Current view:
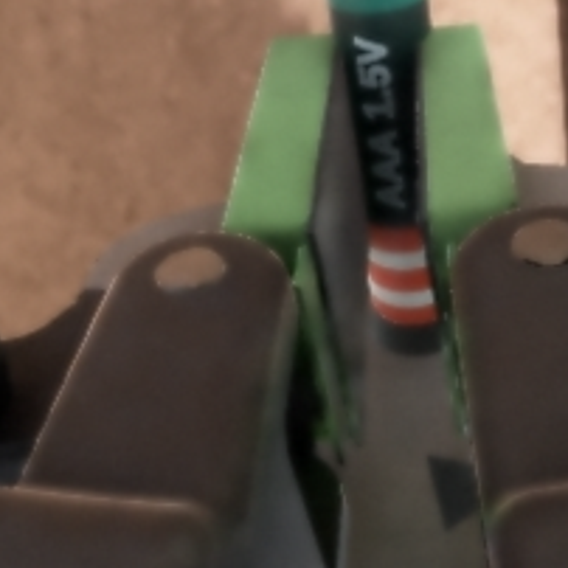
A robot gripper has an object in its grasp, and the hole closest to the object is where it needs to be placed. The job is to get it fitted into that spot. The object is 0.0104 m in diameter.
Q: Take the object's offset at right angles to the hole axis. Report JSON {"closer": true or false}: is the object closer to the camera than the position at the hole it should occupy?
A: {"closer": true}
